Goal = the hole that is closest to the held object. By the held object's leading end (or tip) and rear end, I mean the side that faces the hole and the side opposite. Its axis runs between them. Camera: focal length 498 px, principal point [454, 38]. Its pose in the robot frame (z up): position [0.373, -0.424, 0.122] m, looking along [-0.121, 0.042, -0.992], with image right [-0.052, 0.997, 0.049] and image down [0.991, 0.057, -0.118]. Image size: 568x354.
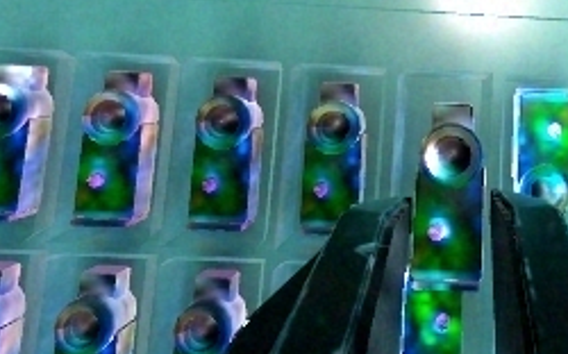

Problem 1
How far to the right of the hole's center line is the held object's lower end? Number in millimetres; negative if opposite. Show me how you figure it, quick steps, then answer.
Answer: Leading end at [450, 189], hole at [441, 161]
Gap along the axis ≈ 11.9 mm
Pushed straight in, it lands at [447, 179]
Its miss has a component of 6.8 px to the right
Scale that way ≈ 4.51 px/mm
Offset = 6.8 / 4.51 = 1.5 mm
Answer: +1.5
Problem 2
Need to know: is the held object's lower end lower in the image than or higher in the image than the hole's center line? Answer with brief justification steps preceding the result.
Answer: Leading end at [450, 189], hole at [441, 161]
Gap along the axis ≈ 11.9 mm
Pushed straight in, it lands at [447, 179]
Its miss has a component of 17.7 px toward the bottom of the picture
Scale that way ≈ 4.62 px/mm
Offset = 17.7 / 4.62 = 3.8 mm
Answer: Lower
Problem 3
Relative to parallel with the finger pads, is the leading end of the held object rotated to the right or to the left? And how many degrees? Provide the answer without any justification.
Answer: 0°
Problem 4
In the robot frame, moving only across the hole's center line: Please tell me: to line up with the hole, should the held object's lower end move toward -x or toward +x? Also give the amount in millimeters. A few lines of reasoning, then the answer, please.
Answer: Move to the right ≈ -1.5 mm, along [-0.05, 1.00, 0.00]
Move toward the bottom of the picture ≈ -3.8 mm, along [1.00, 0.05, 0.00]
x: -1.5 × -0.05 + -3.8 × 1.0 = -3.7 mm
Answer: -x, 3.7 mm
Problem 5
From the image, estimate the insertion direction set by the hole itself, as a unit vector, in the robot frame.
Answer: [0.00, 0.00, -1.00]
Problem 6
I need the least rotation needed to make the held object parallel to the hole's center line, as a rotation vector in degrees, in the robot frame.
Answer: [-3, 6, 0]
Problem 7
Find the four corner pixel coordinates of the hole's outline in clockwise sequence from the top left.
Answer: [398, 67], [493, 72], [485, 259], [386, 255]
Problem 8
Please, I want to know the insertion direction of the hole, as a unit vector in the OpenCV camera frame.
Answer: [-0.05, 0.12, 0.99]
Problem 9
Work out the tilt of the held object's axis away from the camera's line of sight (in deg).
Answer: 4°
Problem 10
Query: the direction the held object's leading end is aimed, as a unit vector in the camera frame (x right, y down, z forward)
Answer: [0.00, 0.23, 0.97]
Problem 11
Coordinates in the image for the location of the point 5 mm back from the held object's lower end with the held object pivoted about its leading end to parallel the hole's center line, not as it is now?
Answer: [451, 194]
